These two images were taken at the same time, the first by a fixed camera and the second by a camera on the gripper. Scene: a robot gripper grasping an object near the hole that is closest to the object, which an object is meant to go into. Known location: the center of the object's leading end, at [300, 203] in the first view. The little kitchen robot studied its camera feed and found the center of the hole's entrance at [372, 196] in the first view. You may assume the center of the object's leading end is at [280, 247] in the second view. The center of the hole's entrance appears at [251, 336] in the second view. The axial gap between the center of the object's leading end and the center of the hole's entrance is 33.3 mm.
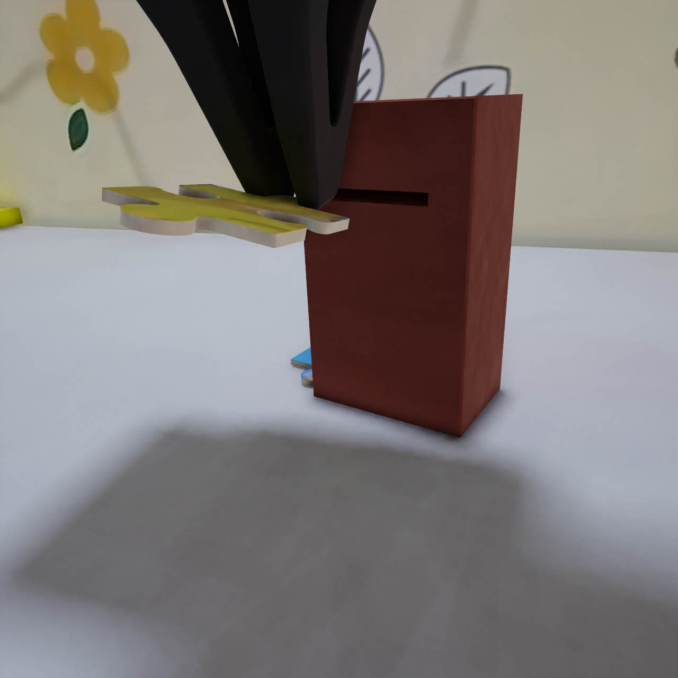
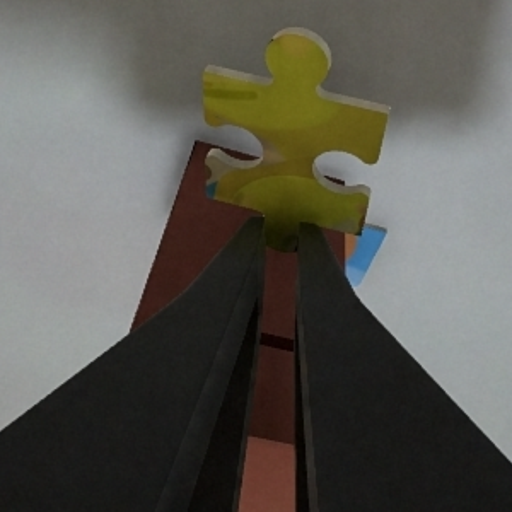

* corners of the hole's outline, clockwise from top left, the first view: [322, 187], [428, 192], [427, 206], [323, 199]
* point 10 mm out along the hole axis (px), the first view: [351, 202]
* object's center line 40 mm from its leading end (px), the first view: [181, 216]
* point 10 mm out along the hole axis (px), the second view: [262, 308]
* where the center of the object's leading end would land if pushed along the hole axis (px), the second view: [238, 348]
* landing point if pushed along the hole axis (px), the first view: [380, 181]
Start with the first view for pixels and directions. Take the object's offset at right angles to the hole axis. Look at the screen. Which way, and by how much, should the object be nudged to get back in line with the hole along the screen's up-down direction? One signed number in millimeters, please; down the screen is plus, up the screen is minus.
+3.0 mm
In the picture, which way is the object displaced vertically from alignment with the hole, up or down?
Up
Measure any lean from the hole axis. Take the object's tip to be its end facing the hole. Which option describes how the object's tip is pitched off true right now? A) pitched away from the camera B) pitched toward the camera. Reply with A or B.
A
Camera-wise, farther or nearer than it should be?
Nearer
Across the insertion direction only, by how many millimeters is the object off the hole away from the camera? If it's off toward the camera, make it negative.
-3.3 mm
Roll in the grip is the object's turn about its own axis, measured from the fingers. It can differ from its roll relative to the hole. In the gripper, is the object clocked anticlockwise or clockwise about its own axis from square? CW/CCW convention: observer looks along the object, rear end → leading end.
clockwise
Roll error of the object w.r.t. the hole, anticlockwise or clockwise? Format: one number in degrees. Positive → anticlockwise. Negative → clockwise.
-10
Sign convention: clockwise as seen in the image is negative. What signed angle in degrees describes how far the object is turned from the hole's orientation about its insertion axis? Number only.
-10
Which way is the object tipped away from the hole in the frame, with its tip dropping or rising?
dropping
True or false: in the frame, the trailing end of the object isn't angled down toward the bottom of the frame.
True
